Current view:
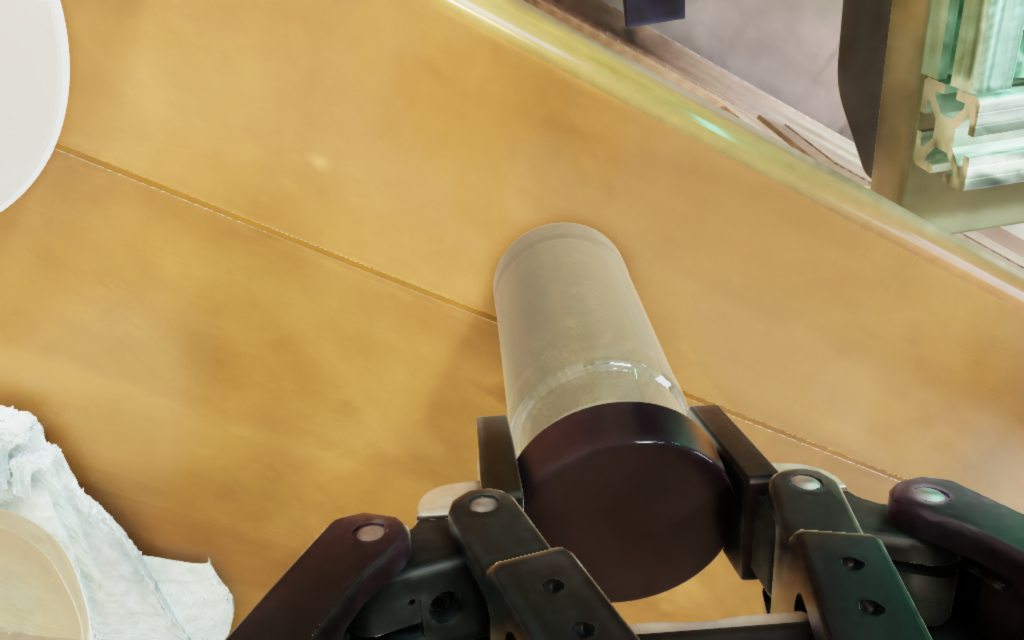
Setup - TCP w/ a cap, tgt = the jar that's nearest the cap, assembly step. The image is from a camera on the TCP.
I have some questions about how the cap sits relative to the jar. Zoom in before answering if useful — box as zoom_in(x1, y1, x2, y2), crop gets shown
zoom_in(430, 260, 810, 640)
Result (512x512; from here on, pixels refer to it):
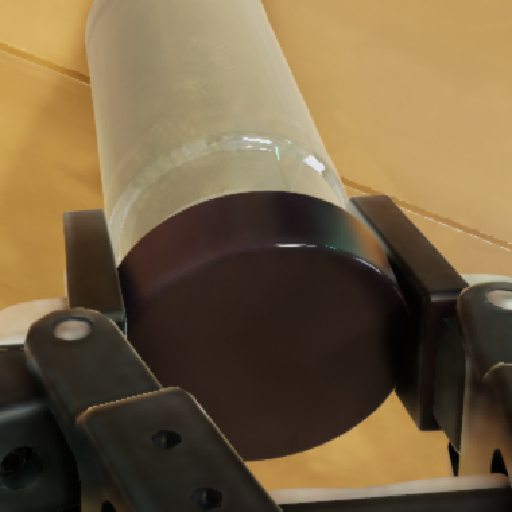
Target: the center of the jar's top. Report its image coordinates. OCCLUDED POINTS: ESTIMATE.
(242, 283)
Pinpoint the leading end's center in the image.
(247, 304)
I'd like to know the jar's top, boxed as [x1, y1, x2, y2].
[126, 189, 360, 366]
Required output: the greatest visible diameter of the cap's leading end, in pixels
288 px
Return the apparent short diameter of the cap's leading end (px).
208 px
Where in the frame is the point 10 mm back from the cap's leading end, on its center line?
(260, 352)
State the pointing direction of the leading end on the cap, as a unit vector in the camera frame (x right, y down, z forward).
[-0.08, -0.52, 0.85]
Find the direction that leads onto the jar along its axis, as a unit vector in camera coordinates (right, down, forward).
[-0.08, -0.52, 0.85]
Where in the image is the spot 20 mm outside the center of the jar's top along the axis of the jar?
(269, 379)
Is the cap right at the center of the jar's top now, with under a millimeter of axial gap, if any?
No
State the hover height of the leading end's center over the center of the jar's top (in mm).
7 mm
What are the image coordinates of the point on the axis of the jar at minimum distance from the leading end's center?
(251, 315)
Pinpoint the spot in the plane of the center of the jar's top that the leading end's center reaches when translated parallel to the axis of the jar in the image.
(238, 271)
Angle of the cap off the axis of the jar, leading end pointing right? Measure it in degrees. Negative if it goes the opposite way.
0
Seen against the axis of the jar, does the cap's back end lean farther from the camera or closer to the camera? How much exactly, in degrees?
0°
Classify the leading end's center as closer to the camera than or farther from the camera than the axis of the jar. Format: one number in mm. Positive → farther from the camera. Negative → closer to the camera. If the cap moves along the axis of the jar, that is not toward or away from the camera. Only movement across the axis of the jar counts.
-3
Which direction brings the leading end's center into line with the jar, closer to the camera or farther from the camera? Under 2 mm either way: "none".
Farther
